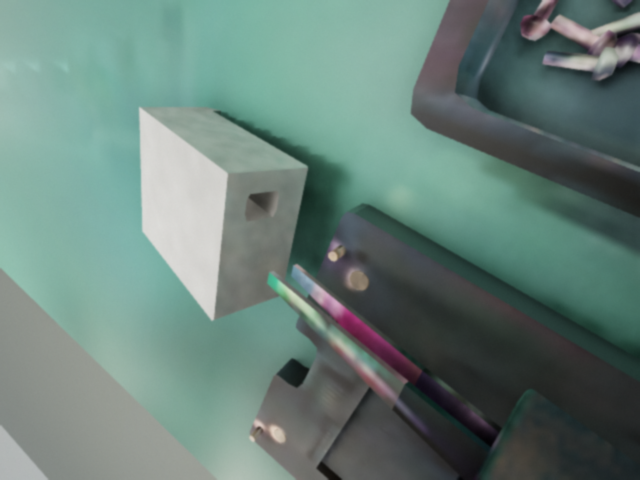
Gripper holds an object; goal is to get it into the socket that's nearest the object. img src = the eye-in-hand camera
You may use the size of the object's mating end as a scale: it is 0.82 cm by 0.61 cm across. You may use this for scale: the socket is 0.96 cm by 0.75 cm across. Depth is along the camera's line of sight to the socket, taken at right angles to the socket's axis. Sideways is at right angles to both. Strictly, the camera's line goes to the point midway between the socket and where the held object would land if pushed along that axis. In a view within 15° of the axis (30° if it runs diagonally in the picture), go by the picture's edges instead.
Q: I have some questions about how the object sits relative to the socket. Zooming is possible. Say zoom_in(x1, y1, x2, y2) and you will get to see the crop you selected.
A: zoom_in(190, 160, 410, 380)
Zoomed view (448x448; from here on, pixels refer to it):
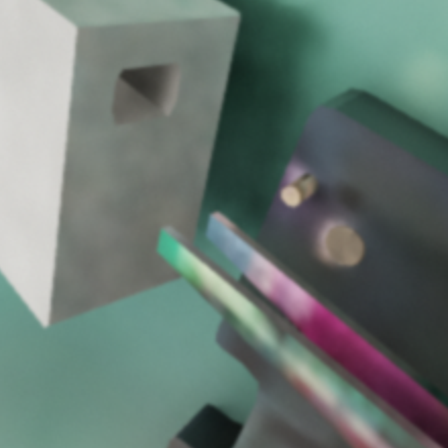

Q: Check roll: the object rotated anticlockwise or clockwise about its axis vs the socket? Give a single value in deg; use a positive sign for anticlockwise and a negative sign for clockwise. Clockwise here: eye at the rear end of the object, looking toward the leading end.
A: 0

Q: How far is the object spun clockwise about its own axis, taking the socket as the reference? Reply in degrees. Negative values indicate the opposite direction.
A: 0
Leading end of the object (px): (188, 230)
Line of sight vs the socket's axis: 44°
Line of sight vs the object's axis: 54°
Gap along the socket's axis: 15.1 mm
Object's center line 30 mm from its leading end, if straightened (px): (381, 407)
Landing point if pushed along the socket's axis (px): (117, 166)
